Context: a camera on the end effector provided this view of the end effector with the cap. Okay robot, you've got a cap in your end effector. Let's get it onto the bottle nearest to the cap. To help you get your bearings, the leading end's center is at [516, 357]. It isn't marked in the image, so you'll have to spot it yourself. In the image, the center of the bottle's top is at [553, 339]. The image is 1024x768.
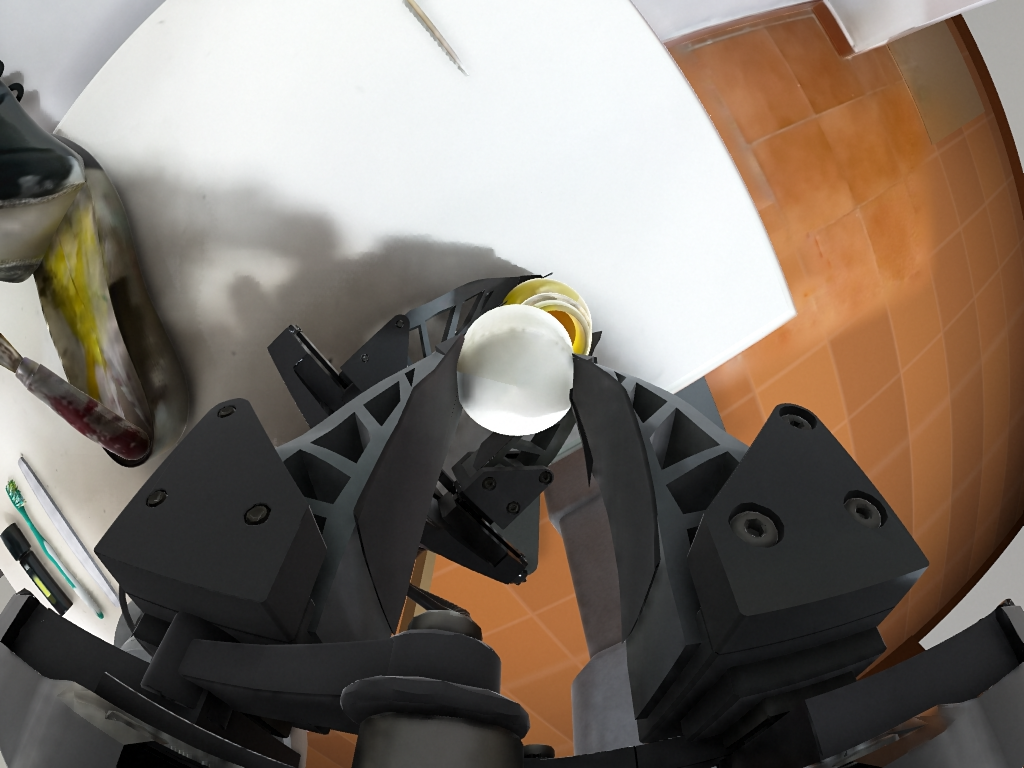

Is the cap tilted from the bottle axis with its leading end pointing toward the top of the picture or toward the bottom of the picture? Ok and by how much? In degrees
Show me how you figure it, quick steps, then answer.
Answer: Leading end at [516, 357]
10 mm back along its center line: [516, 373]
If it were straight, that would be at [518, 365]
The difference has a component of 9.1 px toward the bottom of the picture
At about 3.78 px/mm, that's 9.1 / 3.78 = 2.4 mm
Its tail end leans asin(2.4 / 10) = 14° that way, so its leading end points toward the top of the picture
So: 14 degrees up
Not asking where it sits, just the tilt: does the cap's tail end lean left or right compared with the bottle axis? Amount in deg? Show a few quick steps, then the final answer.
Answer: Leading end at [516, 357]
10 mm back along its center line: [516, 373]
If it were straight, that would be at [518, 365]
The difference has a component of 2.2 px left
At about 3.88 px/mm, that's 2.2 / 3.88 = 0.6 mm
Its tail end leans asin(0.6 / 10) = 3° that way, so its leading end points right
So: 3 degrees left
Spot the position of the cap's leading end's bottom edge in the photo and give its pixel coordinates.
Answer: [516, 405]
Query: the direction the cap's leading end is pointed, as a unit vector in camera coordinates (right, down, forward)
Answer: [0.02, -0.48, 0.87]
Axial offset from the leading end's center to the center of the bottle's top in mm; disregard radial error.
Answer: Can't tell exactly from nearly end-on: probably 25 to 41 mm. A side view would help.
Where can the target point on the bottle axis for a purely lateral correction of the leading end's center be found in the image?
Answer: [566, 357]
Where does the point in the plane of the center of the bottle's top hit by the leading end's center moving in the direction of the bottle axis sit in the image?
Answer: [512, 339]
